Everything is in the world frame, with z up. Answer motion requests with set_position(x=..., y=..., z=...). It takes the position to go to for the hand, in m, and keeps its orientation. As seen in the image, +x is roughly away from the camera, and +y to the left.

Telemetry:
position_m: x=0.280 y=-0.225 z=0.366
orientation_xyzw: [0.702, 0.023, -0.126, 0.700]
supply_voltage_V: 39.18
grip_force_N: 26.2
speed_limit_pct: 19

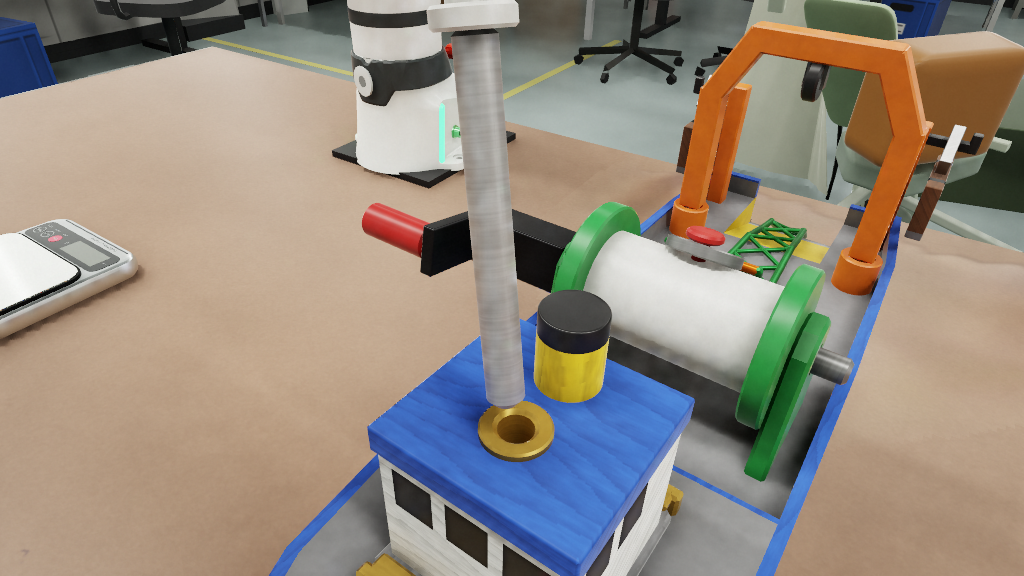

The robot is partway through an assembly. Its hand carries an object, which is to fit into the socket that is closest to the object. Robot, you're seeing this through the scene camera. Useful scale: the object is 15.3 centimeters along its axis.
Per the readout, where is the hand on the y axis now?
-0.225
